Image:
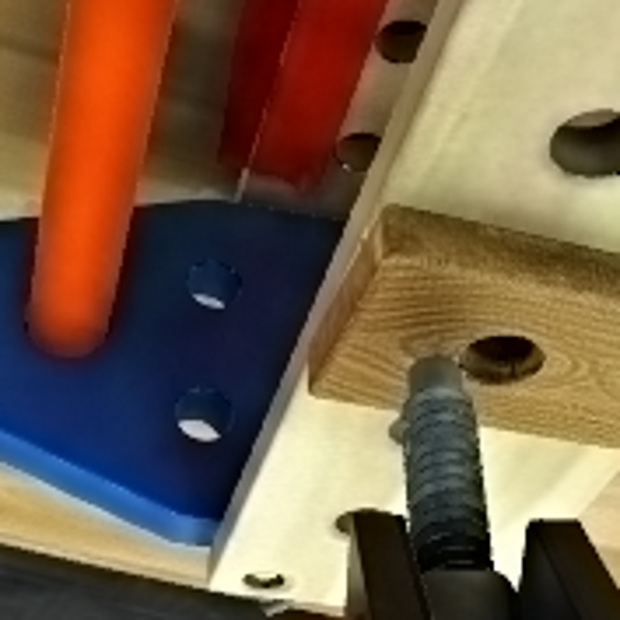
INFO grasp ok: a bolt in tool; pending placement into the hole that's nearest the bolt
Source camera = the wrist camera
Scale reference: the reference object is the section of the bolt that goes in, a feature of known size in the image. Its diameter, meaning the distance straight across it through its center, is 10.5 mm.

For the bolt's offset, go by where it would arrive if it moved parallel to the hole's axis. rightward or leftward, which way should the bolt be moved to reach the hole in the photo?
rightward
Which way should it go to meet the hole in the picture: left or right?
Right
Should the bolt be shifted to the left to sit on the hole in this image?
No
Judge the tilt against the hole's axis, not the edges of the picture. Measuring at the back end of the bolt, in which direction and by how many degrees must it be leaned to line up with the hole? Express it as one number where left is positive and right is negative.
+3°
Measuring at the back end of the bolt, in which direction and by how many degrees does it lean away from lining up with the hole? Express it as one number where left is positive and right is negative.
-3°
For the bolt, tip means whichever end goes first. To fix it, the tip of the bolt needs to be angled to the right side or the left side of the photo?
It needs to be angled to the right side.
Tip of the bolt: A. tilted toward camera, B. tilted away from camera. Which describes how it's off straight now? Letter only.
B
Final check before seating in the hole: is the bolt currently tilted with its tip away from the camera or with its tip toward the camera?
It is tilted with its tip 10° away from the camera.
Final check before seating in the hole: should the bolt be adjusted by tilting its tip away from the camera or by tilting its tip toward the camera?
It should be adjusted by tilting its tip 10° toward the camera.
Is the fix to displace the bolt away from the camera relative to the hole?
Yes
